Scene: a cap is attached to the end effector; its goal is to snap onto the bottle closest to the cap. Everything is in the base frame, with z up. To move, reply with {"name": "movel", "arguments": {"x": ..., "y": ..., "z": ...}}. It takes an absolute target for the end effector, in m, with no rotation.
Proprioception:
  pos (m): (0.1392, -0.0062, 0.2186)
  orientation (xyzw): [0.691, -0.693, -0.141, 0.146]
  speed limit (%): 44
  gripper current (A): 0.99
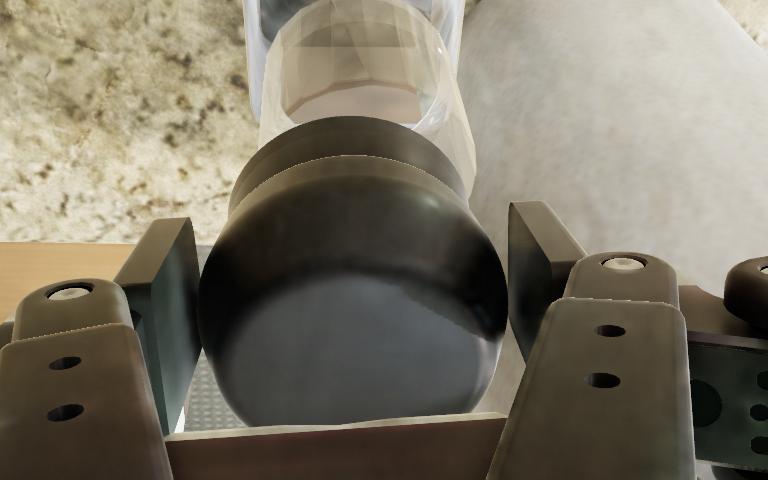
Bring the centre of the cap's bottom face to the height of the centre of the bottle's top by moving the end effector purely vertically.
{"name": "movel", "arguments": {"x": 0.1392, "y": -0.0062, "z": 0.2131}}
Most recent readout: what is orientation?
[0.691, -0.693, -0.141, 0.146]
